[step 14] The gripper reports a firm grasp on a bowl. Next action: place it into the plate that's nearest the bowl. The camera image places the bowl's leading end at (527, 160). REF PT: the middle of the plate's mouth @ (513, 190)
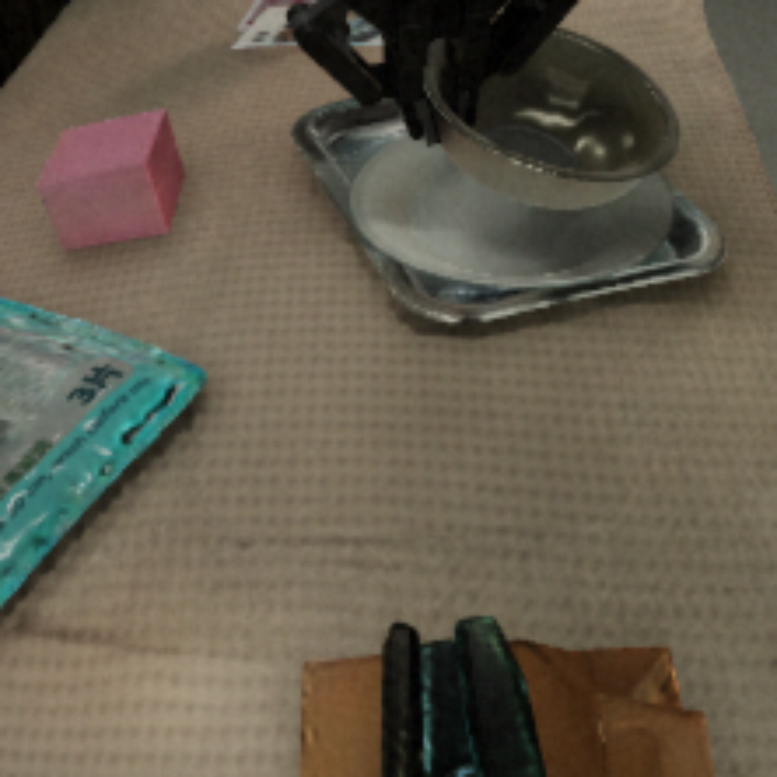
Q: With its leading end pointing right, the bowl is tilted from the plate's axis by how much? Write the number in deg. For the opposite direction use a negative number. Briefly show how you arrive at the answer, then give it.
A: Leading end at (527, 160)
50 mm back along its center line: (552, 95)
If it were straight, that would be at (529, 84)
The difference has a component of 23.0 px right
At about 1.98 px/mm, that's 23.0 / 1.98 = 11.6 mm
Its top leans asin(11.6 / 50) = 13° that way, so its leading end points left
So: -13
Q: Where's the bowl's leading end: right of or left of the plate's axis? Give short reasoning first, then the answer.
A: Leading end at (527, 160), plate at (513, 190)
Gap along the axis ≈ 25.4 mm
Pushed straight in, it lands at (526, 195)
Its miss has a component of 13.2 px right
Scale that way ≈ 1.77 px/mm
Offset = 13.2 / 1.77 = 7.5 mm
So: right
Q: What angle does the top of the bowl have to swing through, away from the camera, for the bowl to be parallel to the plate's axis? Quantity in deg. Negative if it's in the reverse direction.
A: 9
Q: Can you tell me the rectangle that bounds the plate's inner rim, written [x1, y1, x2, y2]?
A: [359, 119, 665, 280]
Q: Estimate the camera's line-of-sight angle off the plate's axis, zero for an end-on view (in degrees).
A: 56°
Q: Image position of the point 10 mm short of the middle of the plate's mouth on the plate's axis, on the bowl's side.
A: (513, 176)
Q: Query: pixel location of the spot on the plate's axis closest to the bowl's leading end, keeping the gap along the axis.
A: (514, 154)
